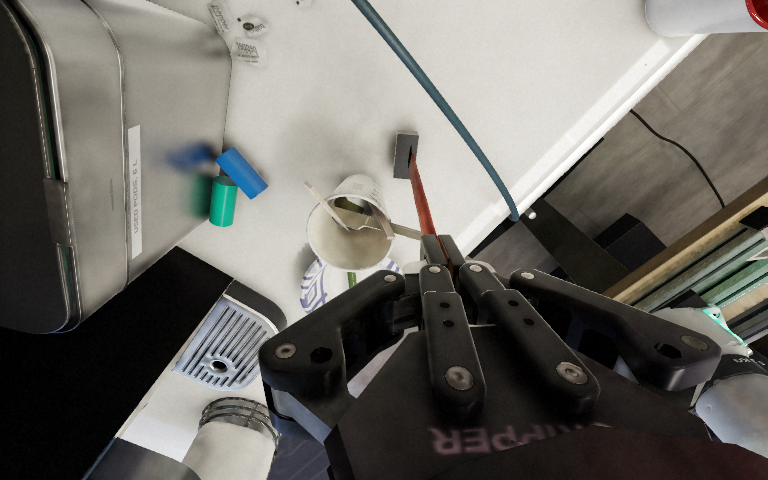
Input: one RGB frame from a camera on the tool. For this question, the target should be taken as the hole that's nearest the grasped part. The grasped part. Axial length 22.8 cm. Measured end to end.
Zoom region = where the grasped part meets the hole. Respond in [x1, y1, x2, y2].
[370, 100, 470, 200]
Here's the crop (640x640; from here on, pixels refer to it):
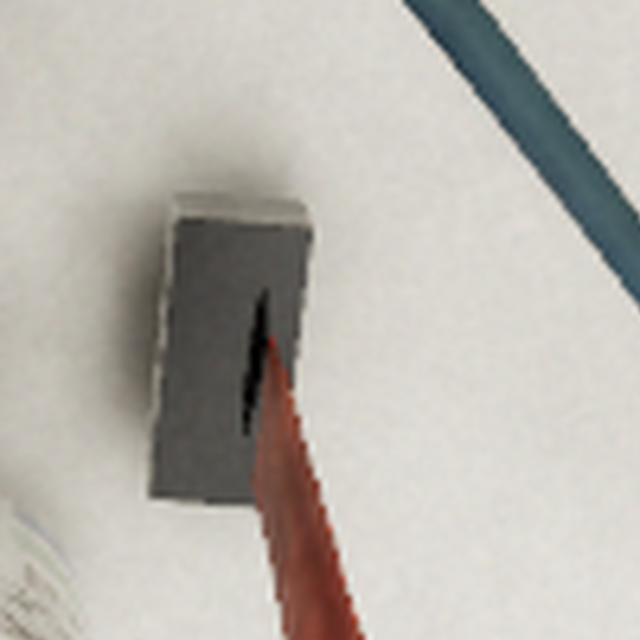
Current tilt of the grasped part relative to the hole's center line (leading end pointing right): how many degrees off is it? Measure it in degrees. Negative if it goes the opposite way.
-0.5
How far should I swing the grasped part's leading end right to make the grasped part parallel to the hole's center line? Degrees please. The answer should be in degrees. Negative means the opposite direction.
0.5
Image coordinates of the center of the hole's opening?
(255, 365)
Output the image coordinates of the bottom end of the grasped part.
(262, 408)
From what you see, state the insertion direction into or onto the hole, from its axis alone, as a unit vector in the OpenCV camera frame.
[0.02, -0.47, 0.88]
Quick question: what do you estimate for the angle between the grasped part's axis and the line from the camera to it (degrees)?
14.6
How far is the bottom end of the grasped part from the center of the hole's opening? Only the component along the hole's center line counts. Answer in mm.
Unclear when looking along the axis: roughly 4 to 44 mm. A side view would help.
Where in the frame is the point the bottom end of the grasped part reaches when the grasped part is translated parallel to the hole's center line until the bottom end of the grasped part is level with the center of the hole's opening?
(255, 374)
